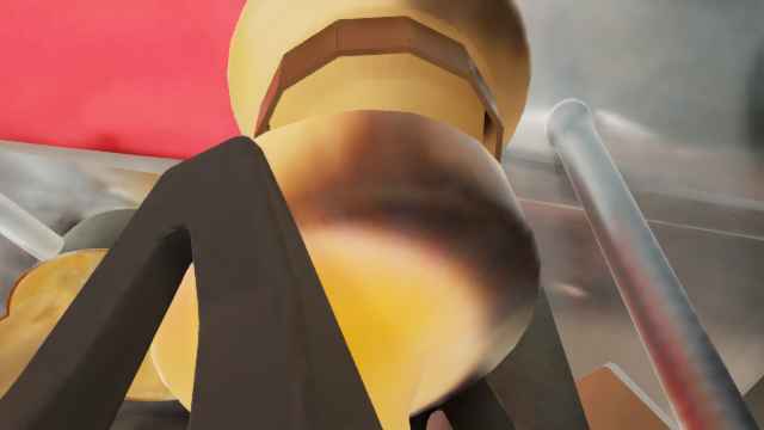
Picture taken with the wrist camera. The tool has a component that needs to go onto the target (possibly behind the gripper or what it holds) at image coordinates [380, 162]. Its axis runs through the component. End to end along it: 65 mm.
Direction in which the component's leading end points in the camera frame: [-0.23, -0.70, 0.68]
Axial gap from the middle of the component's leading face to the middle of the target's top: 36.1 mm
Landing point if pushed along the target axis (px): [345, 141]
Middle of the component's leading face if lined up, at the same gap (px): [387, 279]
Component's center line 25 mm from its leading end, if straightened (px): [343, 379]
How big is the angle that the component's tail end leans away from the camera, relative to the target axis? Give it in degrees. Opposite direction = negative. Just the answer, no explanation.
6
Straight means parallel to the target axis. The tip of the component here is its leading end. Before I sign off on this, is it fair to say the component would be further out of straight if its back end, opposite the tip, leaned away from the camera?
Yes
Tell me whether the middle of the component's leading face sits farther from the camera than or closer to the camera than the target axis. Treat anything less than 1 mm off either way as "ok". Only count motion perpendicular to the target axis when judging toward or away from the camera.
Closer
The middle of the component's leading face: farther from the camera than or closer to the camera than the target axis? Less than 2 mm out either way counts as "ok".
Closer
